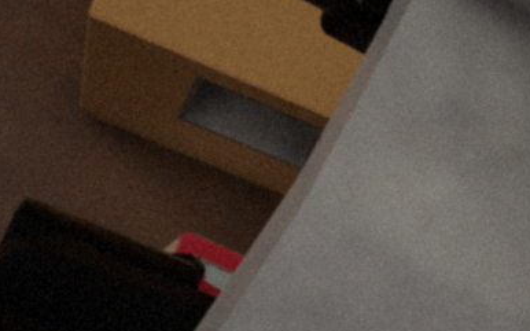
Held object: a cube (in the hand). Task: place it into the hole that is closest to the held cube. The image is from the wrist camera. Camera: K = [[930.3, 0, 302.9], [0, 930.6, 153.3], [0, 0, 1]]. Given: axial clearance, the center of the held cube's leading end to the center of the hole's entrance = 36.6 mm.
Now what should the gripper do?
Tilt the cube's tail end 8° to the far side, pivoting on its leading end. Twist it 5° counterclockwise, as seen from its tail end. Shift the cube 6 mm left and 19 mm to the far side. Then push it straight in.
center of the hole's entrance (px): [256, 127]
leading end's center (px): [231, 275]
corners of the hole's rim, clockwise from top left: [202, 80], [339, 138], [301, 167], [182, 118]
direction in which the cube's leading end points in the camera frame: [0.31, -0.86, 0.42]
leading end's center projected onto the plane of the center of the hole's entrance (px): [292, 111]
